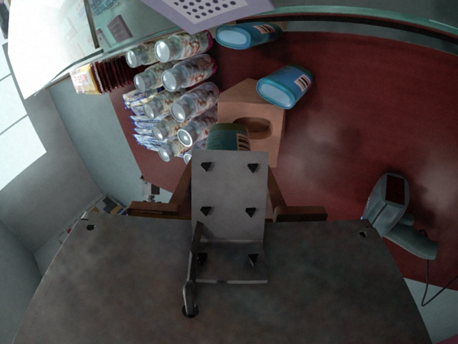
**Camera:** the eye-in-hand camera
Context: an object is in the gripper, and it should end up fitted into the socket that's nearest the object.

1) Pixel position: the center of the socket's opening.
(252, 128)
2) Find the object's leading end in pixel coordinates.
(228, 132)
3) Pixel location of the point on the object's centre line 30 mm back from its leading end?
(228, 148)
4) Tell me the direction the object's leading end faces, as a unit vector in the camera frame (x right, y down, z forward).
[0.00, -0.60, 0.80]
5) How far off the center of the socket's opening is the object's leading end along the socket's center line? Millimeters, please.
Unclear from this far: probably 0 to 13 mm. A closer look would settle it.
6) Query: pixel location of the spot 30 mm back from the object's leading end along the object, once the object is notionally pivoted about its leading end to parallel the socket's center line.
(227, 145)
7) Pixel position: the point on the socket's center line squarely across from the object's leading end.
(253, 131)
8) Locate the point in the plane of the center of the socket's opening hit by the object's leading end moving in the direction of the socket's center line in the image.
(228, 129)
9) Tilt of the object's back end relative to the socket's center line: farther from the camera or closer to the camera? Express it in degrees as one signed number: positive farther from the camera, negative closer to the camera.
5
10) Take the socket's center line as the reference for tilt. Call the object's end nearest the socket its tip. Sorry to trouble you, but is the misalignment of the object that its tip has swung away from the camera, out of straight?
No
